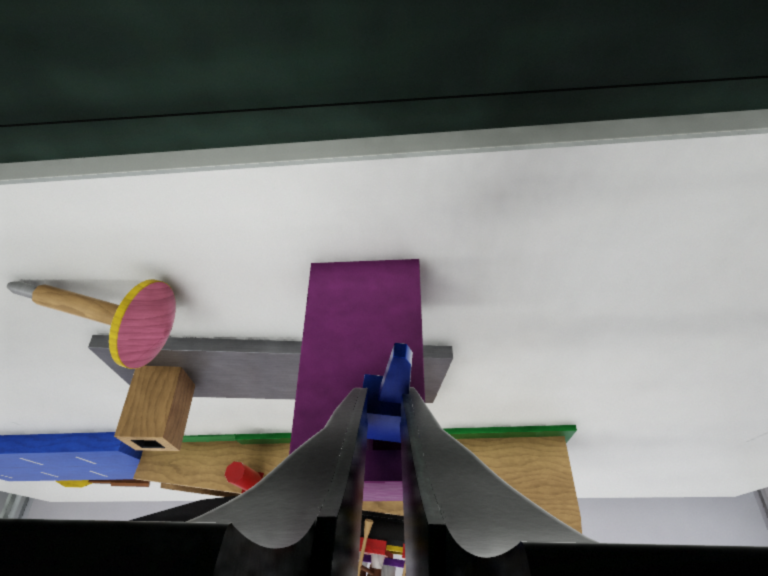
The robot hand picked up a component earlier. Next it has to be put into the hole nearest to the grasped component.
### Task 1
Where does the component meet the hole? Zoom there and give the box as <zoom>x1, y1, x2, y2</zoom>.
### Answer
<zoom>330, 360, 450, 480</zoom>
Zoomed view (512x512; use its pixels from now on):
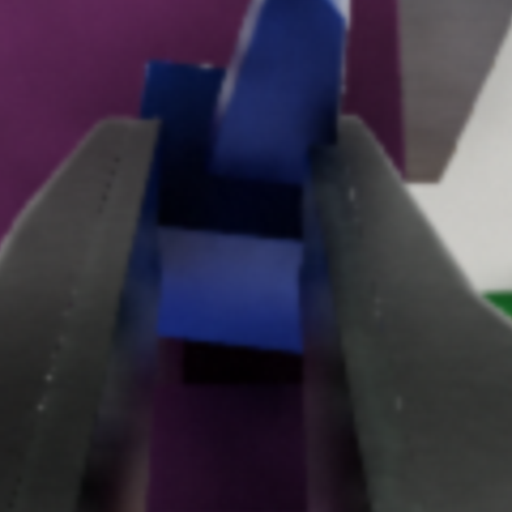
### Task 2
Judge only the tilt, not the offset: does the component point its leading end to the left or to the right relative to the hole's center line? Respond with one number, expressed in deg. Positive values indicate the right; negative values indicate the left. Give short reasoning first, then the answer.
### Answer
Leading end at (239, 270)
50 mm back along its center line: (229, 9)
If it were straight, that would be at (178, 21)
The difference has a component of 52.8 px to the right
At about 16.9 px/mm, that's 52.8 / 16.9 = 3.1 mm
Its rear end leans asin(3.1 / 50) = 4° that way, so its leading end points to the left
=> -4
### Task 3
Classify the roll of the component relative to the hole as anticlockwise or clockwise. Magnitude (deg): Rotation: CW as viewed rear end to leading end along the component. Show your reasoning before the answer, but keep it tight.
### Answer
Across its leading end, its midline runs from (153, 259) to (326, 280)
Matched to the hole, that would run from (152, 269) to (327, 270)
So it's rolled about 7° clockwise
=> 7 deg clockwise
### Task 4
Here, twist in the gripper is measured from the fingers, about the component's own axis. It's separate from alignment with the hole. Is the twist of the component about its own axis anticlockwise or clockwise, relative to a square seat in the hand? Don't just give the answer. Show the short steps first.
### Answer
Across its leading end, its midline runs from (153, 259) to (326, 280)
Square in the fingers, that would run from (152, 268) to (327, 271)
So it's rolled about 6° clockwise
=> Clockwise
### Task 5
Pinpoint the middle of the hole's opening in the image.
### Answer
(245, 292)
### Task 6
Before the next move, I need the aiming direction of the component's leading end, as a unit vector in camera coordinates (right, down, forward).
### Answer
[0.02, 0.55, 0.83]
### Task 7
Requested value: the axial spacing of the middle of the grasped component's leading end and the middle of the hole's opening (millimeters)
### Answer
0.7
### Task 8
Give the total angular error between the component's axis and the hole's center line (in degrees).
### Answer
4
